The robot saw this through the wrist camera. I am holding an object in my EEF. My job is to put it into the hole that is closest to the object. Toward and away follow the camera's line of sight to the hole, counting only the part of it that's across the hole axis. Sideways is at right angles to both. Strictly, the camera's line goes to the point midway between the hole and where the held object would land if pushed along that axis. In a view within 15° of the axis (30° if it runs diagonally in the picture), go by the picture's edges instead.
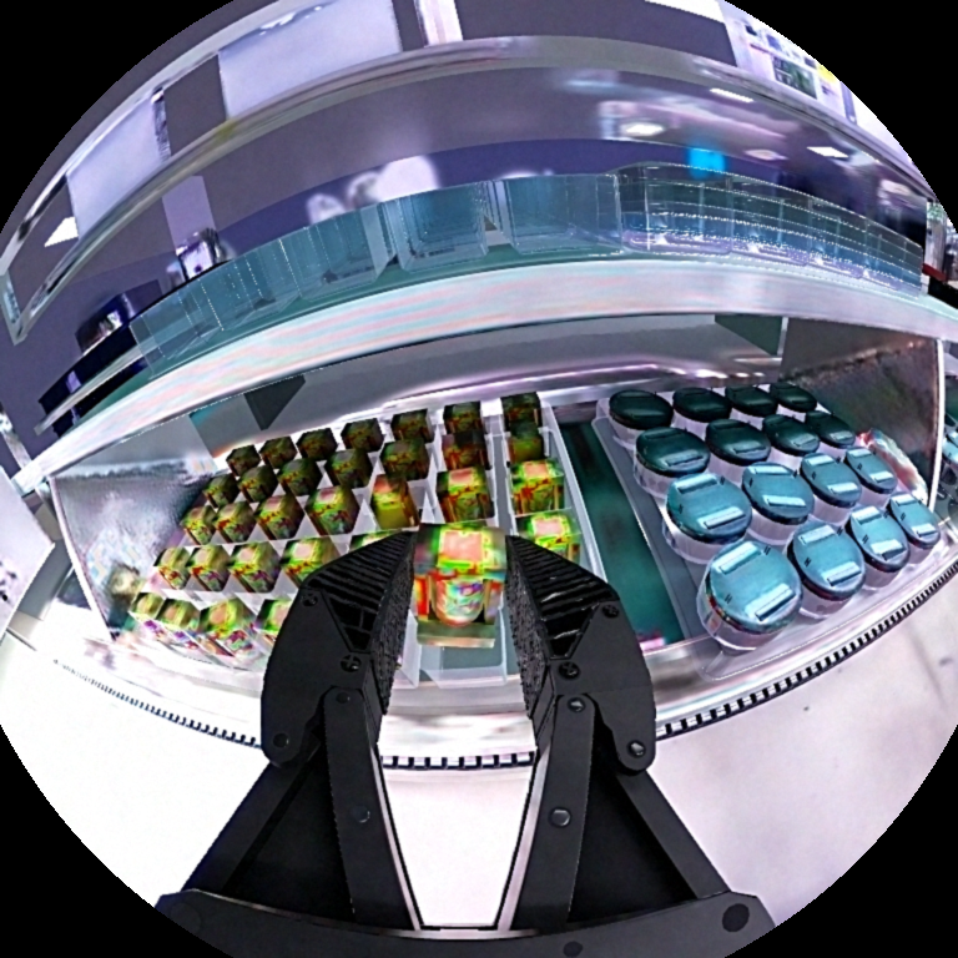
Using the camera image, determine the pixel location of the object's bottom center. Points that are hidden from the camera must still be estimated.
(455, 617)

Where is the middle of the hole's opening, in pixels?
(460, 631)

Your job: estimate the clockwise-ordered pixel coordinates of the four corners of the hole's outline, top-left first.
(424, 600), (500, 594), (503, 666), (417, 670)

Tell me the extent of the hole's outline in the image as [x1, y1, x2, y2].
[417, 594, 503, 670]

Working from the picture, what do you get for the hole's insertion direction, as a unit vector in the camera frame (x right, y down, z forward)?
[0.16, 0.77, 0.62]

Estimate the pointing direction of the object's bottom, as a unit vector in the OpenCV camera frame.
[-0.08, 0.78, 0.62]

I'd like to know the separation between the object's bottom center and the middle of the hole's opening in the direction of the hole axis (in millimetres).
13.3

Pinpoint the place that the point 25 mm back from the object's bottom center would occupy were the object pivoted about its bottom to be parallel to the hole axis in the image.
(443, 587)

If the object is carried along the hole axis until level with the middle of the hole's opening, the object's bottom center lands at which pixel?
(461, 630)

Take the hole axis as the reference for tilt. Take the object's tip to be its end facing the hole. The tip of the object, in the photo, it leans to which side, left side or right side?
left

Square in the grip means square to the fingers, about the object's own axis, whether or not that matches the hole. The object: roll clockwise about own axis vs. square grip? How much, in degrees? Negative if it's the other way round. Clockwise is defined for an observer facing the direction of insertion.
1
